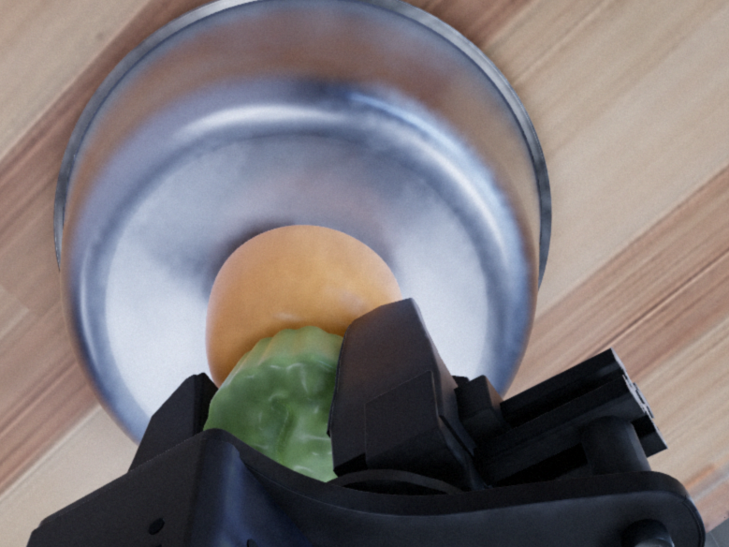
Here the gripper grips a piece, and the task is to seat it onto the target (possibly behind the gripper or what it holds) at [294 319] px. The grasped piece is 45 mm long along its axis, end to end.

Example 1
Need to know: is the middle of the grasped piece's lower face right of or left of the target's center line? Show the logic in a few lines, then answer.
Leading end at [305, 306], target at [294, 319]
Gap along the axis ≈ 3.8 mm
Pushed straight on, it lands at [306, 299]
Its miss has a component of 11.0 px right
Scale that way ≈ 5.01 px/mm
Offset = 11.0 / 5.01 = 2.2 mm
Answer: right

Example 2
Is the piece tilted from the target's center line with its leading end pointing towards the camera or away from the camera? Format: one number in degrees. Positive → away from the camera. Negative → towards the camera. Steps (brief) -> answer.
Leading end at [305, 306]
30 mm back along its center line: [304, 399]
If it were straight, that would be at [303, 379]
The difference has a component of 20.8 px away from the camera
At about 5.22 px/mm, that's 20.8 / 5.22 = 4.0 mm
Its tail end leans asin(4.0 / 30) = 8° that way, so its leading end points towards the camera
Answer: -8

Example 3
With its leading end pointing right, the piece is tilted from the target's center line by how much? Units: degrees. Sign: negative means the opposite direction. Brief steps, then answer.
Leading end at [305, 306]
30 mm back along its center line: [304, 399]
If it were straight, that would be at [303, 379]
The difference has a component of 2.9 px right
At about 5.9 px/mm, that's 2.9 / 5.9 = 0.5 mm
Its tail end leans asin(0.5 / 30) = 1° that way, so its leading end points left
Answer: -1

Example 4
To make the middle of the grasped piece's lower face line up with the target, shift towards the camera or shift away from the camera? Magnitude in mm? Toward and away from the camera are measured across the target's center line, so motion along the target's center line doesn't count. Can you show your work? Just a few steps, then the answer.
Leading end at [305, 306], target at [294, 319]
Gap along the axis ≈ 3.8 mm
Pushed straight on, it lands at [306, 299]
Its miss has a component of 21.5 px towards the camera
Scale that way ≈ 4.58 px/mm
Offset = 21.5 / 4.58 = 4.7 mm
Answer: 4.7 mm away

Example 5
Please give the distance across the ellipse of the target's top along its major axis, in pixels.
430

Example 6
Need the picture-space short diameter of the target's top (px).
390

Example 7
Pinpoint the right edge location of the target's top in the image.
[510, 331]

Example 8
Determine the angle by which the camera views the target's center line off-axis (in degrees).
25

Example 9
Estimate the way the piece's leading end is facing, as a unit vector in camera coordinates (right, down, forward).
[0.05, -0.48, 0.88]
